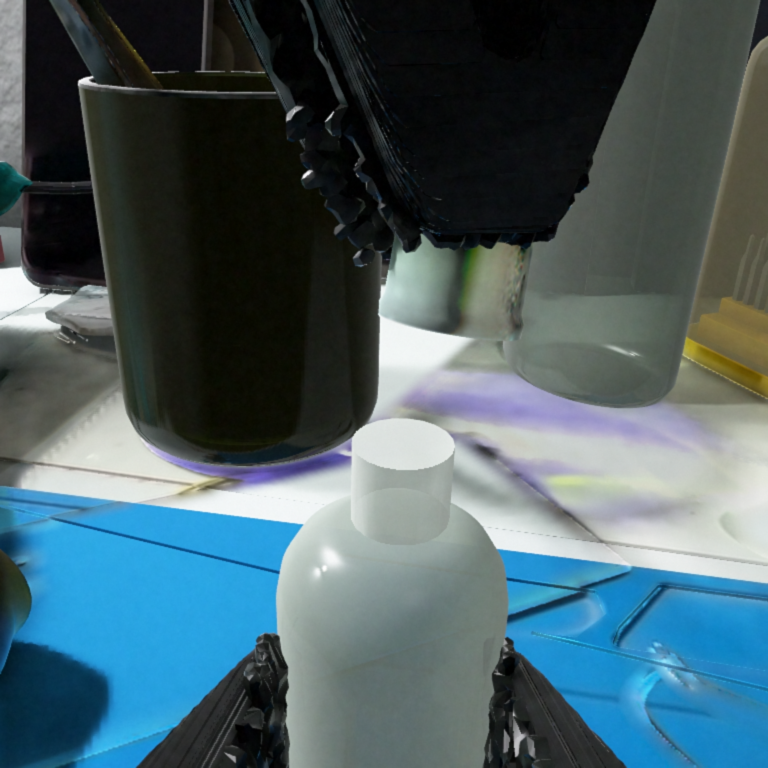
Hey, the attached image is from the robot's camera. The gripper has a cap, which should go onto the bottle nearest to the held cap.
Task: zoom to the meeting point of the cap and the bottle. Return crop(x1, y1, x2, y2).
crop(290, 190, 620, 520)
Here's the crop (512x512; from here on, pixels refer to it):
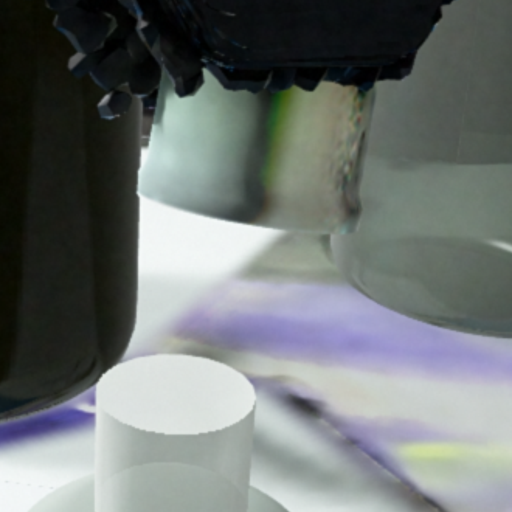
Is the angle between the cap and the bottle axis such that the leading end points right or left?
left
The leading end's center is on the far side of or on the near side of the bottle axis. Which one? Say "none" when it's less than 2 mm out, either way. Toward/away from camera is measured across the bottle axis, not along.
far side
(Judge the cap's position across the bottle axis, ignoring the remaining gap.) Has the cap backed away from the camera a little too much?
Yes
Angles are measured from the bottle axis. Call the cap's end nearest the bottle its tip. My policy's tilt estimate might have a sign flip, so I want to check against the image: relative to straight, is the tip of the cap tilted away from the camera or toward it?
The tip is tilted toward the camera.
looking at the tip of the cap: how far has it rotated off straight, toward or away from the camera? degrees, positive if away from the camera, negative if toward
-13.6°
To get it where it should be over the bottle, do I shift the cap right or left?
left
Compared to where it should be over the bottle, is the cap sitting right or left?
right
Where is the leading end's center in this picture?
(247,210)
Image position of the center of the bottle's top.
(175,391)
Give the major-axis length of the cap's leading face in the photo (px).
226 px
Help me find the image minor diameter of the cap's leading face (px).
27 px
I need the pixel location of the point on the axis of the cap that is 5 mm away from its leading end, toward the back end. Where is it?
(260,134)
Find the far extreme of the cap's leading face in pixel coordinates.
(242,196)
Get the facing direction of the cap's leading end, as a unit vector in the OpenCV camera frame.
[-0.15, 0.97, 0.21]
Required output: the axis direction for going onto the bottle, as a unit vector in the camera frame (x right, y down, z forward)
[-0.02, 0.90, 0.43]
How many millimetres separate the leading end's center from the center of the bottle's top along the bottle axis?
12.0 mm
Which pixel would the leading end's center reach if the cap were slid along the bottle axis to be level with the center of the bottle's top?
(236,370)
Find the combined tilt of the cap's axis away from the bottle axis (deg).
15.0°
